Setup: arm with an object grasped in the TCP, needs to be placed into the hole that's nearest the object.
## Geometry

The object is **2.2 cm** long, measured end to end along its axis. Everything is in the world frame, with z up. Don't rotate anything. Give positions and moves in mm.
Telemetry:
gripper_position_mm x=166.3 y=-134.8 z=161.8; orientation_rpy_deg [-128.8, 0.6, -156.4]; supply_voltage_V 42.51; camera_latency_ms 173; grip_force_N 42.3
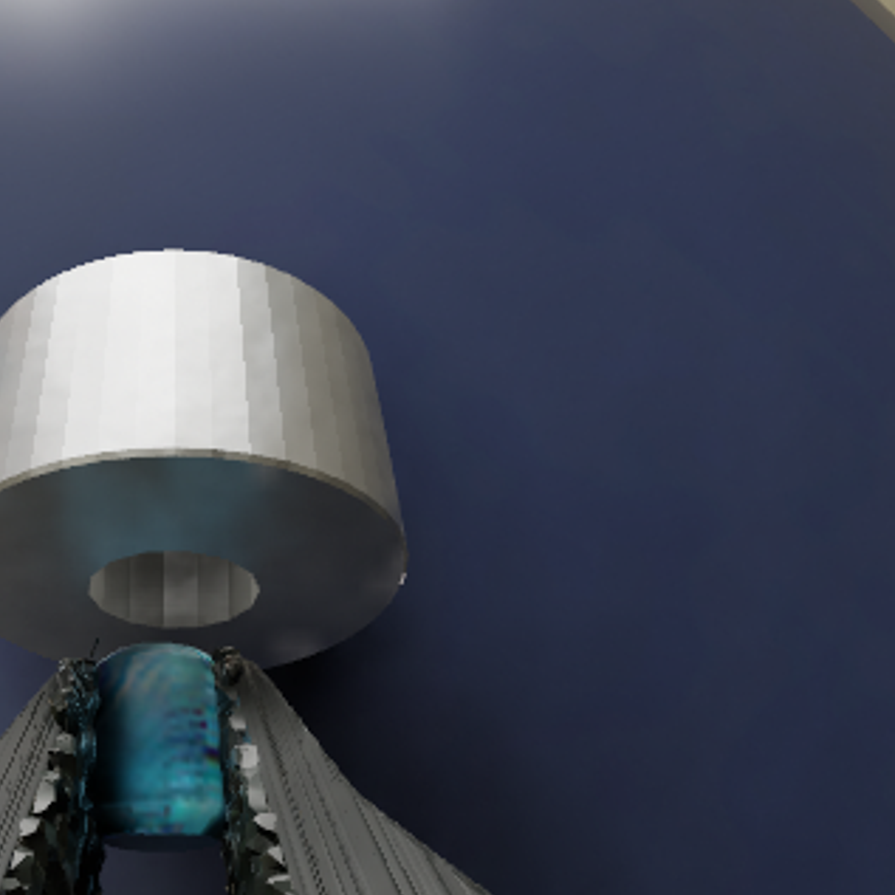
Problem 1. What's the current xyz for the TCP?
x=166.3 y=-134.8 z=161.8

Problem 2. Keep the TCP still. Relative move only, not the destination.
x=0.0 y=0.0 z=0.0

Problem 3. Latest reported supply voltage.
42.51 V
